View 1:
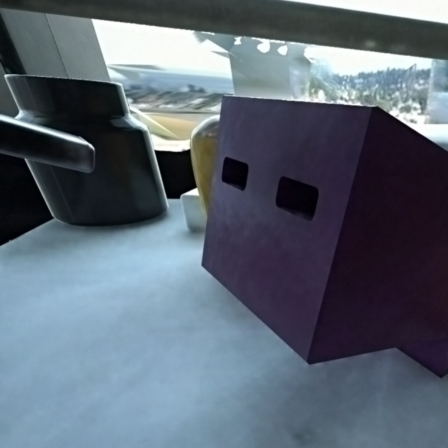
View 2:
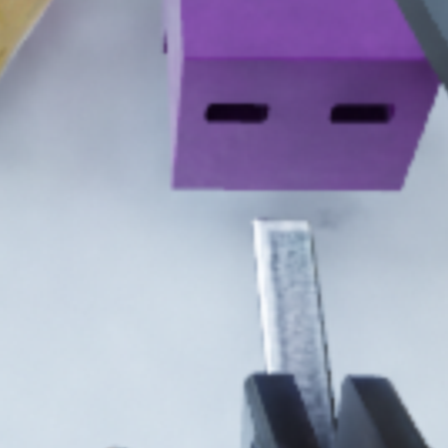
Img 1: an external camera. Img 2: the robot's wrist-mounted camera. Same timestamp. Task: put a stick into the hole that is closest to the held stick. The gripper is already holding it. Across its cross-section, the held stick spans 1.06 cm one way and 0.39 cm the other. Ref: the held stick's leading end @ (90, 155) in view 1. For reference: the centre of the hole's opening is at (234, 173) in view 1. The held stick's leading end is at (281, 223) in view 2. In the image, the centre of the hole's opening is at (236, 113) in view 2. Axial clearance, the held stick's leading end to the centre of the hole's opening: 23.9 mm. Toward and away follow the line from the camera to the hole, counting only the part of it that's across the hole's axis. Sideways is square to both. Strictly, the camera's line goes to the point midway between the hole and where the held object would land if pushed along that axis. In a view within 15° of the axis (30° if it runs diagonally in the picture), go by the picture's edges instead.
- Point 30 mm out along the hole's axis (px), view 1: (26, 115)
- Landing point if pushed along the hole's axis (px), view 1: (246, 193)
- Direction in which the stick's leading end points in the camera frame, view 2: [0.01, -0.82, 0.57]
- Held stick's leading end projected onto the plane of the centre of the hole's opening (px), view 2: (271, 122)
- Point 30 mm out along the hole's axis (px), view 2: (246, 242)
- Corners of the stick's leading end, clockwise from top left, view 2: (252, 216), (311, 217), (308, 229), (250, 229)
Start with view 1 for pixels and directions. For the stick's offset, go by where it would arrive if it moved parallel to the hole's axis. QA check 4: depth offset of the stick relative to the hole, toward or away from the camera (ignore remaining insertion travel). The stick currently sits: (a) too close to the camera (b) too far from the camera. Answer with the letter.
a
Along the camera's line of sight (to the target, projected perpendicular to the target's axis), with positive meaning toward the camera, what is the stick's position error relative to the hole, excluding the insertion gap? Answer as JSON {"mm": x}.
{"mm": 6.7}
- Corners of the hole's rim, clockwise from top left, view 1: (224, 155), (249, 164), (245, 192), (220, 181)
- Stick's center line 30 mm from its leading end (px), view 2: (296, 368)
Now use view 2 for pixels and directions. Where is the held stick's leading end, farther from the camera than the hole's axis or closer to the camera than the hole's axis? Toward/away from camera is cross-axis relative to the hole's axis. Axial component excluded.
Farther
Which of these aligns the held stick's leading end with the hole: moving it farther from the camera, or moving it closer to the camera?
Closer
